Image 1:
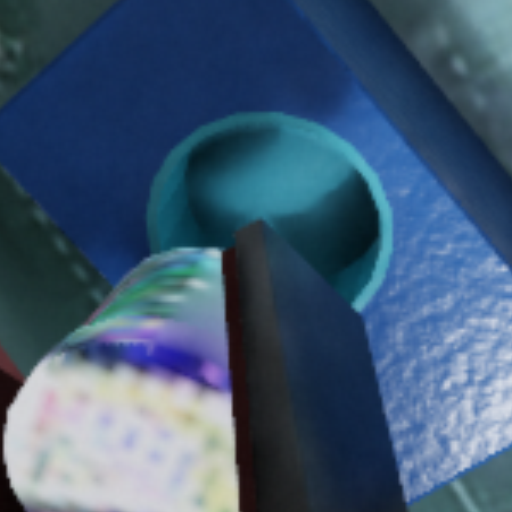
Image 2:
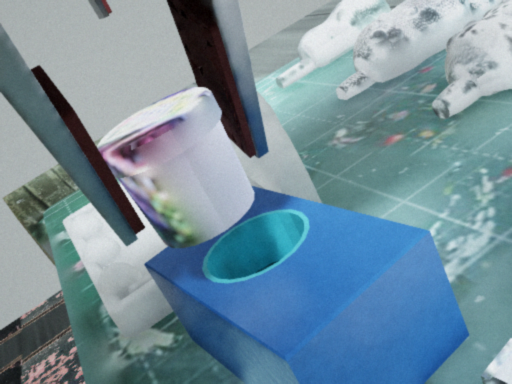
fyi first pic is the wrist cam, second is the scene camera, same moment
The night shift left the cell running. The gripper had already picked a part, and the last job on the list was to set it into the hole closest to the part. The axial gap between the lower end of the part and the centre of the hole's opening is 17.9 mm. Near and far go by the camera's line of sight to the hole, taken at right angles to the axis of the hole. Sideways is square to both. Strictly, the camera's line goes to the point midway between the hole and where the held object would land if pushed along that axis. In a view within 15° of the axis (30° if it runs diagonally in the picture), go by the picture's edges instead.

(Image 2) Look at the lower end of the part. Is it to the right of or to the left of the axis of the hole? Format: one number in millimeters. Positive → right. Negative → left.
-7.6

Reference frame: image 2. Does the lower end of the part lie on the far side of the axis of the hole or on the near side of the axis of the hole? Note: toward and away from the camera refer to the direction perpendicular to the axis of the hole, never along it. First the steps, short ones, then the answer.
Image 2: leading end at (208, 215), hole at (254, 243)
Image 1: leading end at (207, 344), hole at (267, 232)
Let g be the gap along the axis, d the offset away from image 2's camera, and s the offset to the right in image 2
s ≈ -7.6 mm
In image 2 it looks 12.8 mm out along the axis: 0.89 g + 0.46 d + 0.01 s = 12.8
In image 1 it looks 16.5 mm out along the axis: 0.42 g - 0.66 d - 0.62 s = 16.5
Solving: g = 17.8 mm, d = -6.5 mm
So: near side
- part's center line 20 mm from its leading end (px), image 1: (168, 425)
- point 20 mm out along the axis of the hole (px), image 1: (240, 293)
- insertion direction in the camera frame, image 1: [0.22, -0.46, 0.86]
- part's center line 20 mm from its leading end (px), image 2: (172, 154)
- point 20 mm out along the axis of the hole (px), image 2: (225, 188)
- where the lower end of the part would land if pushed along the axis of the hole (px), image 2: (236, 265)
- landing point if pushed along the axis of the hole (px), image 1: (233, 286)

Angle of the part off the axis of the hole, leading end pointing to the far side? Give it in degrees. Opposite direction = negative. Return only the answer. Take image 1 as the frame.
-1

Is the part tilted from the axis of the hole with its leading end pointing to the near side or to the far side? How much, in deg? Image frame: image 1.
1 degree to the near side
